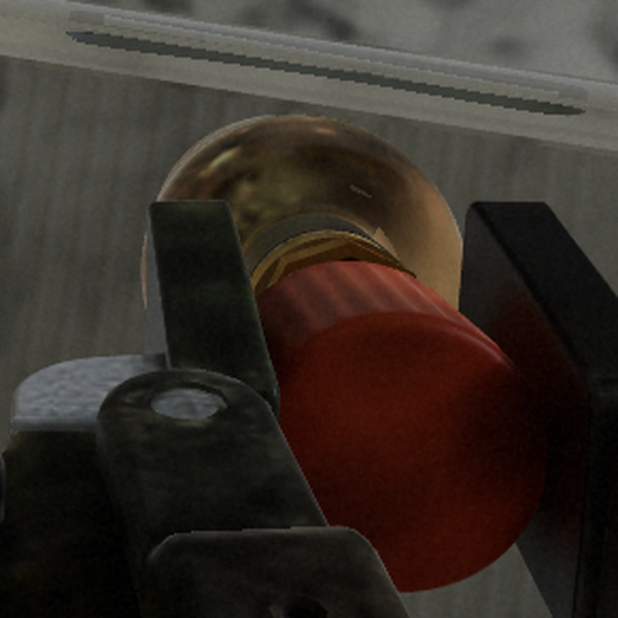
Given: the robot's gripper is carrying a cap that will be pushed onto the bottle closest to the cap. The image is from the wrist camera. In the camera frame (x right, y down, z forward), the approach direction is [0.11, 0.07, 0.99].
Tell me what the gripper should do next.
Swing the cap's back end 7° left and 12° up in the image, pivoting on its leading end. Move the cap 2.4 mm right and 1.0 mm up in the image. Then slide it straight on.
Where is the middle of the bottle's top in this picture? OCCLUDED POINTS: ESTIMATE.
[346, 332]
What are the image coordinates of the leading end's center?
[349, 386]
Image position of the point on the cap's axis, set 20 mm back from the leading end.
[401, 473]
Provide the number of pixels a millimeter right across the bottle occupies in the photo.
9.6
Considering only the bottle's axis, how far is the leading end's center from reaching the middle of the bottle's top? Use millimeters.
Hard to tell when looking along the axis: about 21 to 43 mm. A side view would help.
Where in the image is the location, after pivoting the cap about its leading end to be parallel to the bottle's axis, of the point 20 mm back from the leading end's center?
[369, 420]
